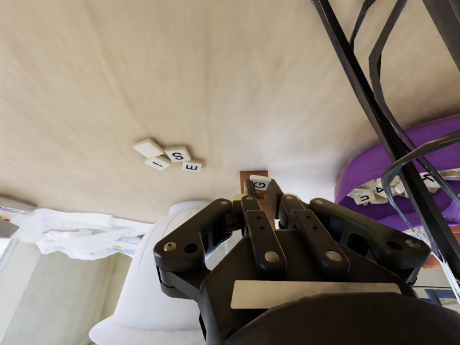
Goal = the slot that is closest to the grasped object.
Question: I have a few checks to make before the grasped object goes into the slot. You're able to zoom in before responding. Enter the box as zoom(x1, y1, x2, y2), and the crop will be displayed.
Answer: zoom(200, 140, 300, 240)
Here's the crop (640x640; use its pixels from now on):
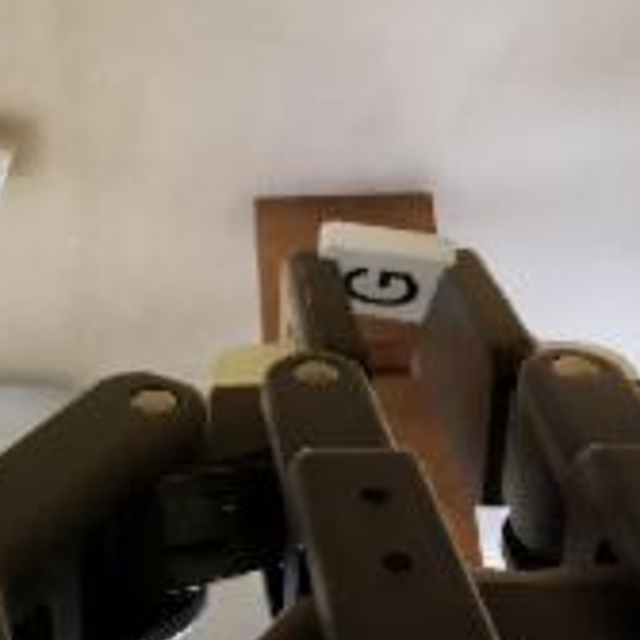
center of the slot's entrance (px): (360, 359)
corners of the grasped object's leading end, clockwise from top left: (314, 283), (436, 301), (434, 327), (311, 309)
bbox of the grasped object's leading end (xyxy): [311, 283, 436, 327]
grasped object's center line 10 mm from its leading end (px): (381, 272)
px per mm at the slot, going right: 6.1
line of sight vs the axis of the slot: 22°
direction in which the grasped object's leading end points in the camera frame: [0.02, 0.56, 0.83]
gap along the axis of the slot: 14.8 mm
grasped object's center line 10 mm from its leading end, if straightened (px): (381, 277)
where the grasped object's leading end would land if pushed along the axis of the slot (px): (364, 341)
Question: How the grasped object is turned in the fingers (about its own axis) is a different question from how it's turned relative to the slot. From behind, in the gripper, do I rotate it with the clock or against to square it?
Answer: against
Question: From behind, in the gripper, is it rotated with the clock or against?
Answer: with
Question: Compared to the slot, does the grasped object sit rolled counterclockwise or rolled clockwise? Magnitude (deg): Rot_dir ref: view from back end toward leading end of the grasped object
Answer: 11° clockwise
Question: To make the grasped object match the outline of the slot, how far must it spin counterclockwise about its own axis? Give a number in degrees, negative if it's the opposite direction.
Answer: 11
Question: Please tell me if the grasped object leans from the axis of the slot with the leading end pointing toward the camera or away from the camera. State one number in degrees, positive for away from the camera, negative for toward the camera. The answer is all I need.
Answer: -5
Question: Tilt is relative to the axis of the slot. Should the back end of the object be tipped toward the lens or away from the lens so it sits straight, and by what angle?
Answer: Toward the lens, 5°
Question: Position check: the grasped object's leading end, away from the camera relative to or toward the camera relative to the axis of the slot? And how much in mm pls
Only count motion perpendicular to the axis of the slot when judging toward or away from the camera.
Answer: 3.3 mm away
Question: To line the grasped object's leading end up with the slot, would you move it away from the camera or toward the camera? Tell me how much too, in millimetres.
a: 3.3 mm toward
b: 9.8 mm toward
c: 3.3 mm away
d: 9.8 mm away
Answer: a
